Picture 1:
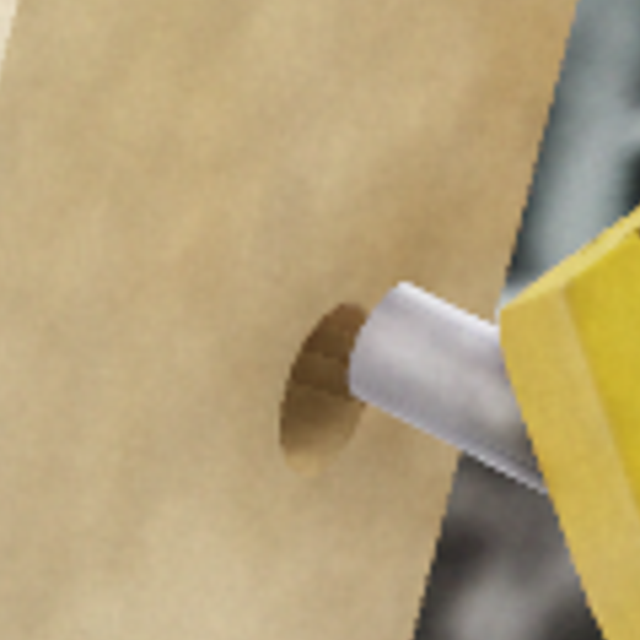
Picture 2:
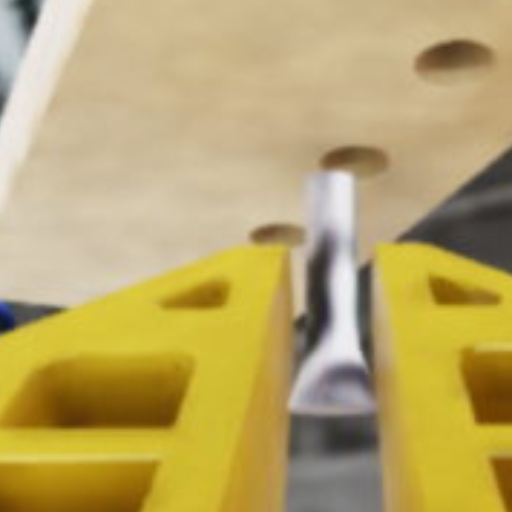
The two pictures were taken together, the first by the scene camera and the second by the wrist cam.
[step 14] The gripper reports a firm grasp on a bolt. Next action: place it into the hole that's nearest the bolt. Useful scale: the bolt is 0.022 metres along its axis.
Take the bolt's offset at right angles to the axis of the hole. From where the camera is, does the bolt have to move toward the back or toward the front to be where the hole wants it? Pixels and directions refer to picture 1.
back

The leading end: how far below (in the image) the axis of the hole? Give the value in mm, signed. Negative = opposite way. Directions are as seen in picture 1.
-3

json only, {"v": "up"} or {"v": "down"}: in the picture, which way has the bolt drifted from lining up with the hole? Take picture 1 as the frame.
{"v": "up"}

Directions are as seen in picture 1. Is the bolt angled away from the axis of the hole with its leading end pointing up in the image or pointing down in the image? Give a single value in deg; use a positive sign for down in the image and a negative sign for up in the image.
-7

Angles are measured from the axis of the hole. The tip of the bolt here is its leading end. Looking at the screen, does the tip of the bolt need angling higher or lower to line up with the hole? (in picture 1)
Lower
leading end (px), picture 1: (382, 340)
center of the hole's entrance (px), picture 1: (328, 390)
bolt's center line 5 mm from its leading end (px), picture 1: (480, 389)
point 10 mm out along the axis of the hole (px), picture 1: (526, 458)
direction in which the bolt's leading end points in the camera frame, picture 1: [-0.84, -0.39, 0.38]
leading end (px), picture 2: (330, 179)
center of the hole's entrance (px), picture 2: (355, 163)
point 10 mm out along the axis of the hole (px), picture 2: (358, 250)
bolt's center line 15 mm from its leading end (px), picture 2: (331, 331)
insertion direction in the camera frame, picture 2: [-0.03, -0.82, 0.57]
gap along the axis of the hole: 4 mm
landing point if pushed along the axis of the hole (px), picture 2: (329, 141)
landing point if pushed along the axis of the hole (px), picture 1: (295, 310)

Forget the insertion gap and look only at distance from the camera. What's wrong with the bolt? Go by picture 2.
Too close to the camera.
